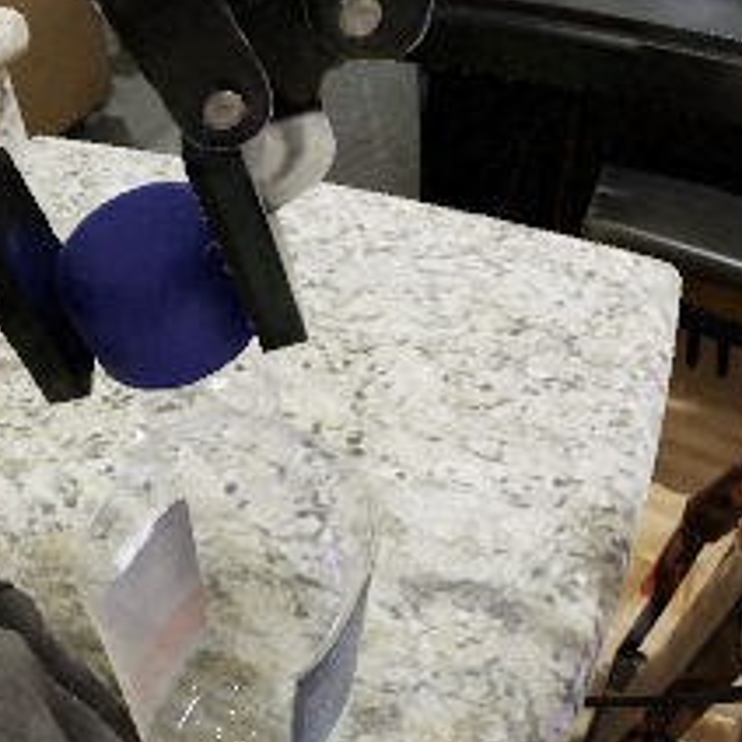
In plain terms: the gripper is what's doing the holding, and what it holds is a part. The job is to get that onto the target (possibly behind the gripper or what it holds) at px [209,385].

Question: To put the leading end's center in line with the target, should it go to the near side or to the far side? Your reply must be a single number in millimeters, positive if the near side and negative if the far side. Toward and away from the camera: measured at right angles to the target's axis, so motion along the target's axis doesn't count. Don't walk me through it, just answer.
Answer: 2.9
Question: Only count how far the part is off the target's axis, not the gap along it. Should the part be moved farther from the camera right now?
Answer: No
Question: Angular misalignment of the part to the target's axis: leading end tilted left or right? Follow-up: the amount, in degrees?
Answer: Right, 13 degrees
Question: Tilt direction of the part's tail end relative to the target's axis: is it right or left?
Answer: Left
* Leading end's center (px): (178, 318)
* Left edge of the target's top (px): (138, 396)
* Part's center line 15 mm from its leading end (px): (146, 255)
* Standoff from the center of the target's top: 13.9 mm
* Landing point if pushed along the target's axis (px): (188, 377)
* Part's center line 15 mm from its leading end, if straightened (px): (165, 246)
